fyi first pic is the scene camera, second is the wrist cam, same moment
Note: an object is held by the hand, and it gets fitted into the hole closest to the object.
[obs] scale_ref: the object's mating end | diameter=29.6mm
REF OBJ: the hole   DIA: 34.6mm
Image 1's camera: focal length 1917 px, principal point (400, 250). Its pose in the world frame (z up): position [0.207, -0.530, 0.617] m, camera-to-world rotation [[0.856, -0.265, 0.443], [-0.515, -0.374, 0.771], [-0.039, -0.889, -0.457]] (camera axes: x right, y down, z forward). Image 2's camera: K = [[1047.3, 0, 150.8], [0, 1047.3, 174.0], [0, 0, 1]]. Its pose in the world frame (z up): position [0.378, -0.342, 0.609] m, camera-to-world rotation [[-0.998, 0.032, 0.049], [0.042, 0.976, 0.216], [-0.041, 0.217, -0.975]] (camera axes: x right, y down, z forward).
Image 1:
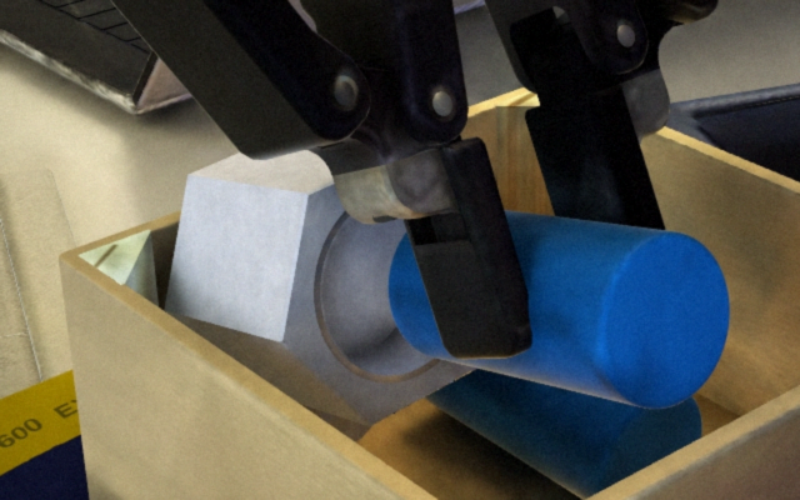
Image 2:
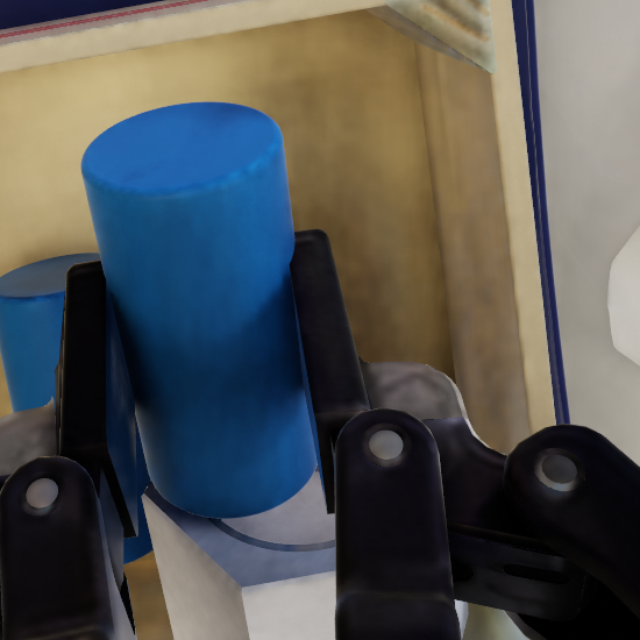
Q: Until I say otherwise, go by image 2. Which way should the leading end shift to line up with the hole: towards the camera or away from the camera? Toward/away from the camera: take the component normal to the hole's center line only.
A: Towards
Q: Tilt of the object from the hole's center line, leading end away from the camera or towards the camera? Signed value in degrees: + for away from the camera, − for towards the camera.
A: 1
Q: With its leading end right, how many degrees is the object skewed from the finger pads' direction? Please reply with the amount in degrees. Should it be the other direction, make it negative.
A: 0
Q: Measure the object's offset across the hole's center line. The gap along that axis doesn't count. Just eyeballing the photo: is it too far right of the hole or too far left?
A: It's too far left.
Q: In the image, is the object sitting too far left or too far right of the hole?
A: Left
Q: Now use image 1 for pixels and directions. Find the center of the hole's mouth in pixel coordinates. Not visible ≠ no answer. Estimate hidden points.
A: (397, 284)
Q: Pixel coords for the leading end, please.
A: (448, 281)
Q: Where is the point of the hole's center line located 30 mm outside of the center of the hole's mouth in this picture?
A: (498, 305)
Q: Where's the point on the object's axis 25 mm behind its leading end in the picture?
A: (532, 296)
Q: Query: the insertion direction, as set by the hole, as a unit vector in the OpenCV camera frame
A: [-0.59, -0.11, 0.80]
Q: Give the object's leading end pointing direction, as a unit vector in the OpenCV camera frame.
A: [-0.58, -0.10, 0.81]
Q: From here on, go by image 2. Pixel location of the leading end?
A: (233, 456)
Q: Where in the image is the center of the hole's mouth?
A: (299, 464)
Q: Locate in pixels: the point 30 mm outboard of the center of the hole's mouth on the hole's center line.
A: (279, 317)
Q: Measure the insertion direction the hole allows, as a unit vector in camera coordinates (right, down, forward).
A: [0.17, 0.88, 0.44]
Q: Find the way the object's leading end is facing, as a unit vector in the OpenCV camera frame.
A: [0.17, 0.88, 0.45]
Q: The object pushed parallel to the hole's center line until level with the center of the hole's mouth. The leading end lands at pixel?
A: (234, 461)
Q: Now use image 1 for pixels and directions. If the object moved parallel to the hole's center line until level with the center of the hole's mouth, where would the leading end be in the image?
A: (445, 280)
